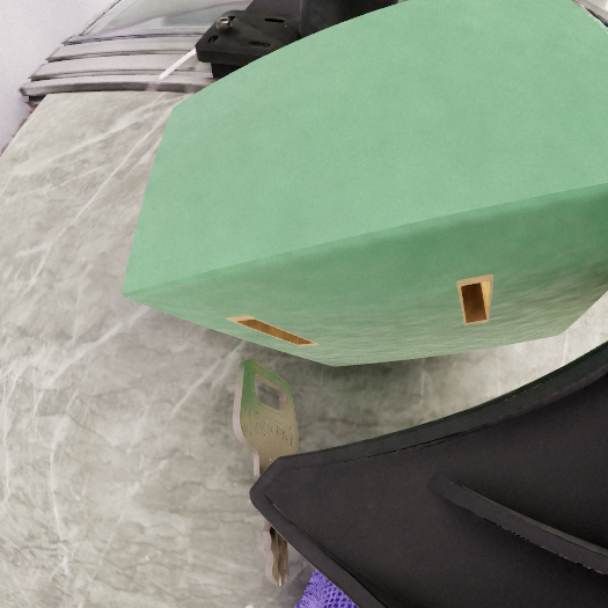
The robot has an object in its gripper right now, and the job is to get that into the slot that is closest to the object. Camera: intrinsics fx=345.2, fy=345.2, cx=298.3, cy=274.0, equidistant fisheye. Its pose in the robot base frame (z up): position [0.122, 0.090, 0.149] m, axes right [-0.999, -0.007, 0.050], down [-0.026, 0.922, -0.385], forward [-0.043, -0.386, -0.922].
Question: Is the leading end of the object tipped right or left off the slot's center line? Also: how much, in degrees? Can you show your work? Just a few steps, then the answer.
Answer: Leading end at (267, 371)
50 mm back along its center line: (278, 579)
If it were straight, that would be at (265, 561)
The difference has a component of 12.8 px right
At about 4.46 px/mm, that's 12.8 / 4.46 = 2.9 mm
Its tail end leans asin(2.9 / 50) = 3° that way, so its leading end points left
Final answer: Left, 3°
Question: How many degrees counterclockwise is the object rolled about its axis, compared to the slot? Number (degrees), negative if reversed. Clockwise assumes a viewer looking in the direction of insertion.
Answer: -2
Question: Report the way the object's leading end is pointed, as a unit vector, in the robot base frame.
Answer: [0.07, -0.96, -0.29]
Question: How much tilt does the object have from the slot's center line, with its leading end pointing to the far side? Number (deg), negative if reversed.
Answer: +17
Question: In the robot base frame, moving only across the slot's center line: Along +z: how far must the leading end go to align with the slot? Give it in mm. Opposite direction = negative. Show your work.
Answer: Move right ≈ 2.8 mm, along [-1.00, 0.00, -0.03]
Move to the far side ≈ -0.4 mm, along [0.03, 0.00, -1.00]
z: 2.8 × -0.03 + -0.4 × -1.0 = 0.3 mm
Final answer: +0.3
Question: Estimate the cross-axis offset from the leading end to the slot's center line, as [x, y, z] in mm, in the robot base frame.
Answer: [-2.8, 0.0, 0.3]
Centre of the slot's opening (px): (279, 333)
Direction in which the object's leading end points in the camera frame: [-0.07, -0.77, 0.63]
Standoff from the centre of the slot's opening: 9.5 mm
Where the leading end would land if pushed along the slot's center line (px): (268, 333)
